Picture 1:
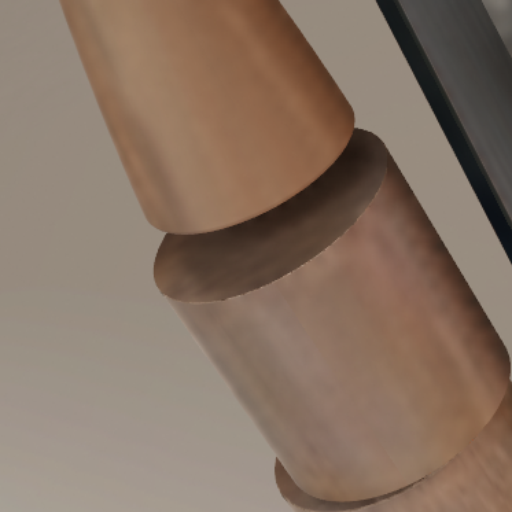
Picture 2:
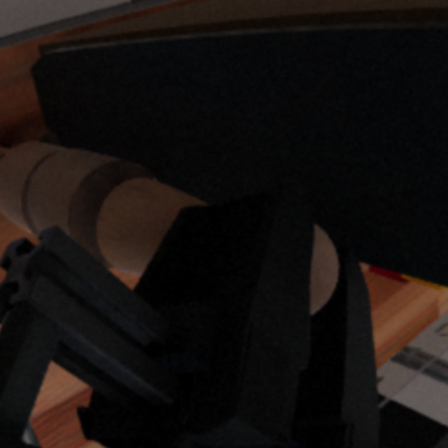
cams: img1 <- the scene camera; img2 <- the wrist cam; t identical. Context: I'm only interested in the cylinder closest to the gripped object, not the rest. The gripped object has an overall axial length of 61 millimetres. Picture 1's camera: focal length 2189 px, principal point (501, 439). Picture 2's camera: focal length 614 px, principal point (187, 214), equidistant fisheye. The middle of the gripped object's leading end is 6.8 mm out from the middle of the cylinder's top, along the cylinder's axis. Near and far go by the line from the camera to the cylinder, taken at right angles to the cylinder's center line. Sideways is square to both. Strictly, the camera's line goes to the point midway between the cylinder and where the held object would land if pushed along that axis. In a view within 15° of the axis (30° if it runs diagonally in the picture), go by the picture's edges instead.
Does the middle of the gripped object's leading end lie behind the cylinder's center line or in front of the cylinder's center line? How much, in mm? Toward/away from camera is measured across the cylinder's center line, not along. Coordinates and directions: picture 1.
in front, 2.3 mm

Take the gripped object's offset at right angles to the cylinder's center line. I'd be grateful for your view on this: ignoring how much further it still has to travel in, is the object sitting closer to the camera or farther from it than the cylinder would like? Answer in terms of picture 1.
closer

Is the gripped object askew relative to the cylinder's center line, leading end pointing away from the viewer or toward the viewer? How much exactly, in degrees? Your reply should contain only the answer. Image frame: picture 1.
0°

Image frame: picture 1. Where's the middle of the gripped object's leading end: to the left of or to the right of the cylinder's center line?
right

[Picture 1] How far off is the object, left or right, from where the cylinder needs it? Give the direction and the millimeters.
1.1 mm right

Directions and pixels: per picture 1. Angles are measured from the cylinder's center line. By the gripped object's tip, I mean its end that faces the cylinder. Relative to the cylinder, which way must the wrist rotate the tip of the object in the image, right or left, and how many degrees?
Right, 4 degrees

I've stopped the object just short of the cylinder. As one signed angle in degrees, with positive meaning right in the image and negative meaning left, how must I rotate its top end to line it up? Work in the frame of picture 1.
-4°
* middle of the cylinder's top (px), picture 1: (268, 212)
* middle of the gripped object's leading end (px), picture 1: (250, 165)
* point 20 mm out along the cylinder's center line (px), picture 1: (171, 62)
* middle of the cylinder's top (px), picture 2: (118, 215)
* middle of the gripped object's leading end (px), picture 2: (137, 225)
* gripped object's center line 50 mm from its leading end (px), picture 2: (282, 267)
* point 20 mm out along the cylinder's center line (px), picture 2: (158, 231)
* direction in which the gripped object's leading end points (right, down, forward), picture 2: [-0.61, -0.14, 0.78]
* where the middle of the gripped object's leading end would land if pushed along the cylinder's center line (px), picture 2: (124, 220)
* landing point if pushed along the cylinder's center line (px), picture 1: (282, 214)

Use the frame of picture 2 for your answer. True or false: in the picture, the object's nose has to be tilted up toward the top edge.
True

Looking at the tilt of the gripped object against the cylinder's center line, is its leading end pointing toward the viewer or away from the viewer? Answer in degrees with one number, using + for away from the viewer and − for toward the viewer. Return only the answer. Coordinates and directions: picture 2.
-2

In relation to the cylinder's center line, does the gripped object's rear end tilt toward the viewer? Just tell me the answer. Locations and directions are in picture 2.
no
